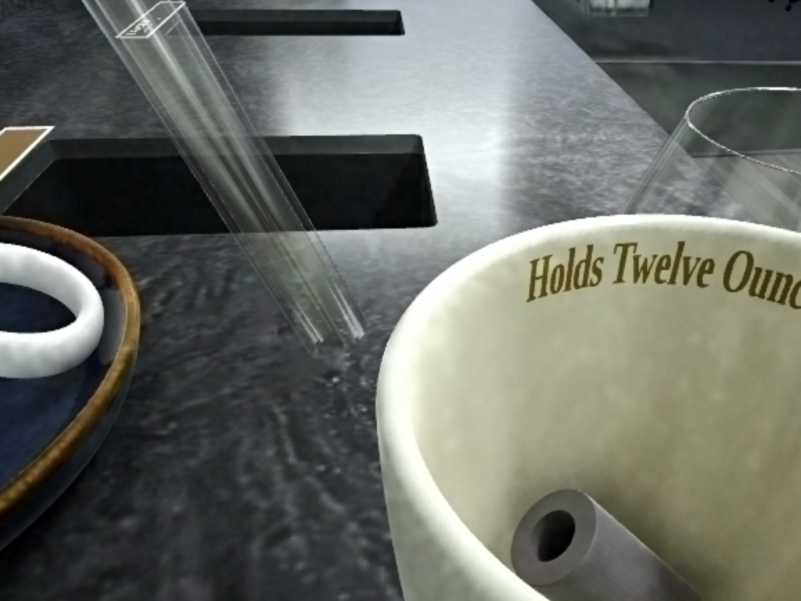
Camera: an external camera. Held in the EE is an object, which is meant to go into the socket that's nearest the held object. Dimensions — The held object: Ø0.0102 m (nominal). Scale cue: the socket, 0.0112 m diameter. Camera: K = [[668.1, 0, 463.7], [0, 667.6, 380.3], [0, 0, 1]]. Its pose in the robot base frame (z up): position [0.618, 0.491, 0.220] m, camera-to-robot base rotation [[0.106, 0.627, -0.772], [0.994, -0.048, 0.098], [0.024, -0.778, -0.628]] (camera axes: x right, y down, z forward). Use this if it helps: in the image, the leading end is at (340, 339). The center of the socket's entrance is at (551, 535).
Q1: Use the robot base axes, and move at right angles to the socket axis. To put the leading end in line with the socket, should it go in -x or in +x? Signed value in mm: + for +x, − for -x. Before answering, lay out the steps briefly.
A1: Move down in the image ≈ 3.5 mm, along [0.49, -0.67, -0.57]
Move away from the camera ≈ 2.5 mm, along [-0.87, -0.31, -0.38]
x: 3.5 × 0.49 + 2.5 × -0.87 = -0.5 mm
So: -0.5
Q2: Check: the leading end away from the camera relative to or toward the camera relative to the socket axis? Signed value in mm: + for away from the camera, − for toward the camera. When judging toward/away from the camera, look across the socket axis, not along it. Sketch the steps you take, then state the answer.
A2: Leading end at (340, 339), socket at (551, 535)
Gap along the axis ≈ 59.6 mm
Pushed straight in, it lands at (569, 526)
Its miss has a component of 8.8 px toward the camera
Scale that way ≈ 3.53 px/mm
Offset = 8.8 / 3.53 = 2.5 mm
So: -2.5
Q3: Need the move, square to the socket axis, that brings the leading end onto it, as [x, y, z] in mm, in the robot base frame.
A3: [-0.5, -3.1, -2.9]
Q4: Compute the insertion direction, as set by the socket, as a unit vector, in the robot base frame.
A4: [0.07, 0.68, -0.73]
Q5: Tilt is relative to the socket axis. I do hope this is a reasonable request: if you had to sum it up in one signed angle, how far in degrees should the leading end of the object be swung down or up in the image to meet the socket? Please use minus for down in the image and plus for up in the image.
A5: +18°
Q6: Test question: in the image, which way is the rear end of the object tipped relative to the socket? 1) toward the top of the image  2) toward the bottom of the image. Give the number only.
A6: 1
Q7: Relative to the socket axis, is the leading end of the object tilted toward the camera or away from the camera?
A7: Away
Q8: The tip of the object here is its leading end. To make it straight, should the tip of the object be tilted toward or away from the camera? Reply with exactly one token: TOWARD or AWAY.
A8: TOWARD
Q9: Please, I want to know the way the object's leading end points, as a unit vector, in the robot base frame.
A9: [0.17, 0.41, -0.89]
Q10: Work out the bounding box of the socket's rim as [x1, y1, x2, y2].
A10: [529, 510, 575, 561]
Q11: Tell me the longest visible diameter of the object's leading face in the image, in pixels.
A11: 67
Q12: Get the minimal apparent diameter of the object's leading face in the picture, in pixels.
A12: 23
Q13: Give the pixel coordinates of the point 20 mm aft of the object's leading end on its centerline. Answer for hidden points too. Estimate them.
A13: (269, 223)
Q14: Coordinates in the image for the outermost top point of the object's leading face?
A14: (367, 322)
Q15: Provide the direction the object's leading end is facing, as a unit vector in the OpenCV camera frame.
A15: [0.41, 0.78, 0.47]
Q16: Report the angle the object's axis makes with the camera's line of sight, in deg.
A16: 70
